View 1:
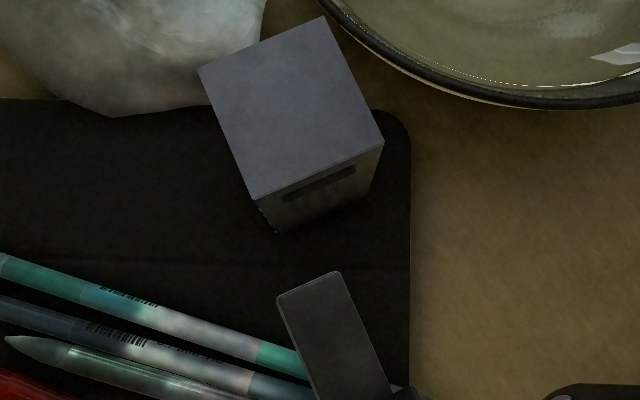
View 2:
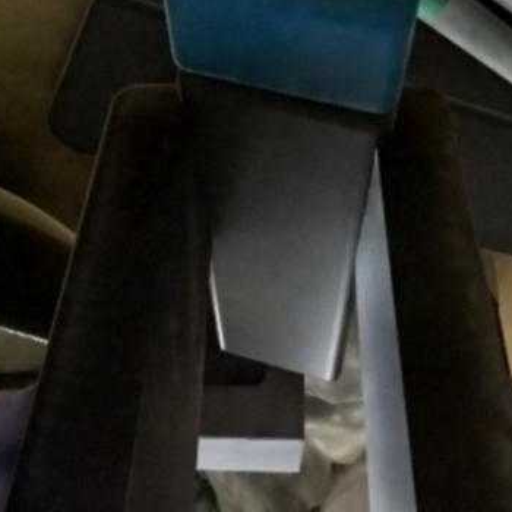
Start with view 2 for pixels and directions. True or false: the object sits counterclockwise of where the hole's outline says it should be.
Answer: False.
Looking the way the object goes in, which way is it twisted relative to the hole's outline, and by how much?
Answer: Clockwise, 15°
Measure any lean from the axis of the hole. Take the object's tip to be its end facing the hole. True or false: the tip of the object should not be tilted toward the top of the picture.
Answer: False
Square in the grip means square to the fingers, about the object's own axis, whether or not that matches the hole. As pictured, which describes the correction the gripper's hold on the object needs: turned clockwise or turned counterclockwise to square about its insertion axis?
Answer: It needs to be turned counterclockwise.
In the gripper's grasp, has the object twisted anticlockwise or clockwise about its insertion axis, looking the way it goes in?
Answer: Clockwise
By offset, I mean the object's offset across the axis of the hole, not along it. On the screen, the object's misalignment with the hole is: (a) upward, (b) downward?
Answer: (b) downward
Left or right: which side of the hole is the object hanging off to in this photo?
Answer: right
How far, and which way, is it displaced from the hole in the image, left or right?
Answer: 14.4 mm right
